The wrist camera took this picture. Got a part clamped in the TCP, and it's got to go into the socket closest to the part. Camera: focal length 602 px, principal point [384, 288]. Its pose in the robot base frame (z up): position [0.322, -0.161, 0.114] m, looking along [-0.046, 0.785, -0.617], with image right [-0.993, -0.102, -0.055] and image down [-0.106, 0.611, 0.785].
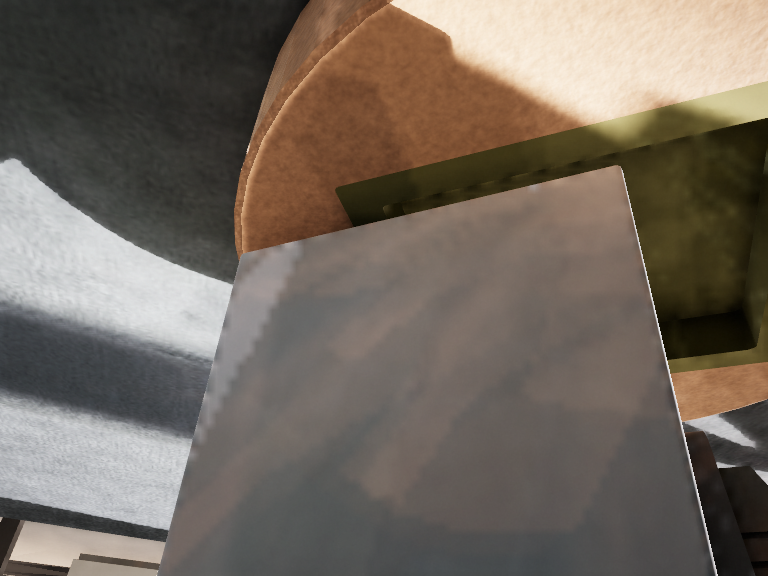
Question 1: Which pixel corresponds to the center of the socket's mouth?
[590, 285]

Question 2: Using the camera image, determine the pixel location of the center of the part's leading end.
[462, 323]

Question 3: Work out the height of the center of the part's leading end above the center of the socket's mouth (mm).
11.8 mm

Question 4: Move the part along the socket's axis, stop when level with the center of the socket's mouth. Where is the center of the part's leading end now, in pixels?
[461, 281]

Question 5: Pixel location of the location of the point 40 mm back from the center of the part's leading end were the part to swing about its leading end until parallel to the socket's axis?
[468, 512]

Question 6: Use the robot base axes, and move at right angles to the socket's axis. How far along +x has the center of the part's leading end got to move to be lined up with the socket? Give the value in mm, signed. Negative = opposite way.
-28.7

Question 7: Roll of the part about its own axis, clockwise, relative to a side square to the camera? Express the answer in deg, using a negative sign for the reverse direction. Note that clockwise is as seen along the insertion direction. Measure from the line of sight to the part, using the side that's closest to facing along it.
-14

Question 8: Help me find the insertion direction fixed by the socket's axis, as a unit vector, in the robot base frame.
[0.00, 0.00, -1.00]

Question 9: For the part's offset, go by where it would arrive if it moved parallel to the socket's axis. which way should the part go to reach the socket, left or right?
right

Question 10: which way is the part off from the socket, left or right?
left

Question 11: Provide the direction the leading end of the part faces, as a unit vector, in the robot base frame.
[0.00, 0.01, -1.00]

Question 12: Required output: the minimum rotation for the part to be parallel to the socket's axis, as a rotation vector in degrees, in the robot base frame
[-1, 0, 0]

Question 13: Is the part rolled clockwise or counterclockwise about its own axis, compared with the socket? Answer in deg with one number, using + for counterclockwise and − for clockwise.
1

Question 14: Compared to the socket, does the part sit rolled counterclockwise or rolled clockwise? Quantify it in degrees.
counterclockwise, 1°
